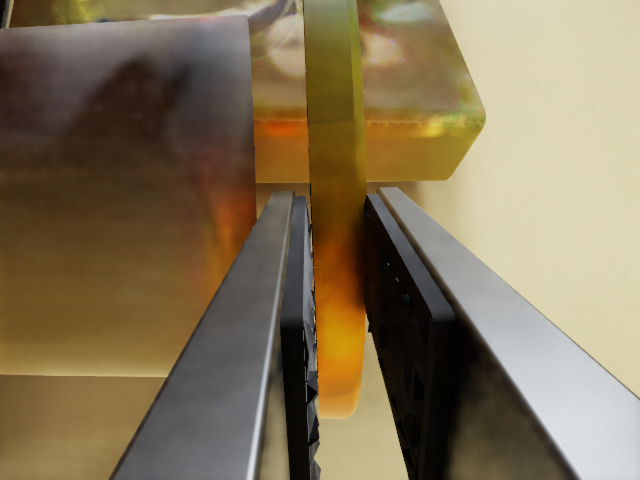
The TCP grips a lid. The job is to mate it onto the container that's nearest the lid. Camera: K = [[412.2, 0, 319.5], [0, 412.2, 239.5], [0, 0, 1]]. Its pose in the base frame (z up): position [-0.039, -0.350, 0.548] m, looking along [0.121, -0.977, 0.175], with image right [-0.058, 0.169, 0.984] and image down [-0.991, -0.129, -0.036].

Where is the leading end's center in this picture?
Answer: x=311, y=214
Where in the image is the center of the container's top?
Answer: x=252, y=215
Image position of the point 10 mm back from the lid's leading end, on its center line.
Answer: x=341, y=213
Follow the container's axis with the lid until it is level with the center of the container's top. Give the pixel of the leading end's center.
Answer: x=253, y=215
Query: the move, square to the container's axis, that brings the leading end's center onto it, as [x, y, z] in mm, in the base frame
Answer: [5.0, -25.9, 0.0]
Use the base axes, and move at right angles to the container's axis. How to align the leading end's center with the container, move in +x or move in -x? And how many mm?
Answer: +x, 5.0 mm
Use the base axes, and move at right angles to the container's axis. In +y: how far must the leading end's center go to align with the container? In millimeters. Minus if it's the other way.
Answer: -25.9
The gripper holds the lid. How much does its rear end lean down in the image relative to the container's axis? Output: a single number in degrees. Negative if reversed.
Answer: -1
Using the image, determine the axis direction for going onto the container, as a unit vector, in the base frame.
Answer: [0.00, 0.00, -1.00]
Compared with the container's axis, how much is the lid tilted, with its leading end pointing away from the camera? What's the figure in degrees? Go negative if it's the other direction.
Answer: +9
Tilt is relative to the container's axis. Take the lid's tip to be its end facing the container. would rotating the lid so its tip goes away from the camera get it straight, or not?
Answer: no
